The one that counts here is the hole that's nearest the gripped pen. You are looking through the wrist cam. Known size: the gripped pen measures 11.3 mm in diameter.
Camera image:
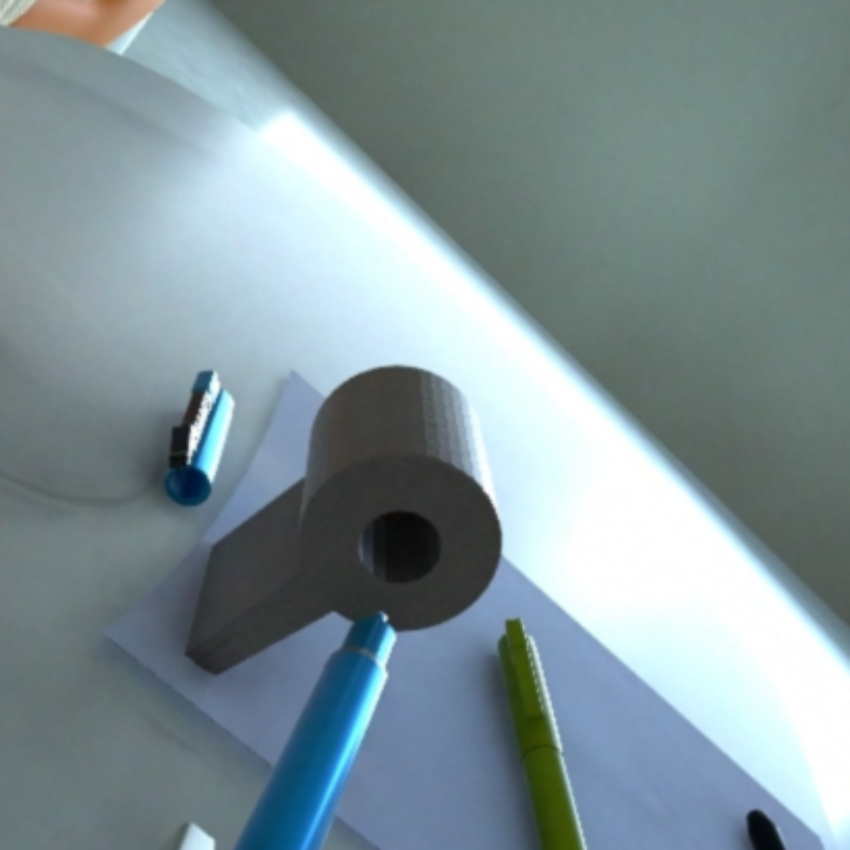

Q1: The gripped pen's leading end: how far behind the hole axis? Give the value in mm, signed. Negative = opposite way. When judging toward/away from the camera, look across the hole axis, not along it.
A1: +8.9
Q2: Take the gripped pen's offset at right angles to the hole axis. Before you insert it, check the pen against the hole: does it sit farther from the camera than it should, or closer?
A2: Farther
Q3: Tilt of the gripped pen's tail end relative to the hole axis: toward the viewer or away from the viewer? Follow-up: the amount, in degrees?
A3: 6° toward
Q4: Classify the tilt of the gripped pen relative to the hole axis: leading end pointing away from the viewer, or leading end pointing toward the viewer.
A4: Away
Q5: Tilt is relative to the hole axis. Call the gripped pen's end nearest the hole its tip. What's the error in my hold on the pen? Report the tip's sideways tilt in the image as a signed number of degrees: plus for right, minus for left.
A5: 12°
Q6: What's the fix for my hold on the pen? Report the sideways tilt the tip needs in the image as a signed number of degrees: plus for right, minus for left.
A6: -12°
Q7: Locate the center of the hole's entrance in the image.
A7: [400, 547]
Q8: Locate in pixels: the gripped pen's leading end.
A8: [382, 616]
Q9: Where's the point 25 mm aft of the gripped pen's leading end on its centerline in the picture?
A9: [353, 679]
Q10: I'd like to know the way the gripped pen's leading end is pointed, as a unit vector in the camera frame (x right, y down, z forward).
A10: [0.19, -0.42, 0.89]
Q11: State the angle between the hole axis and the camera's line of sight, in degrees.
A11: 29
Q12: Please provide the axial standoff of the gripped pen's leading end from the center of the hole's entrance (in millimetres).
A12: 11.2
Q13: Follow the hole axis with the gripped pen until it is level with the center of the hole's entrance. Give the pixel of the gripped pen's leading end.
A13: [381, 586]
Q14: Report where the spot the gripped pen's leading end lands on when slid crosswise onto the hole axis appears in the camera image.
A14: [401, 576]
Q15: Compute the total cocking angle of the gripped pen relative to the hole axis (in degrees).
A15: 13
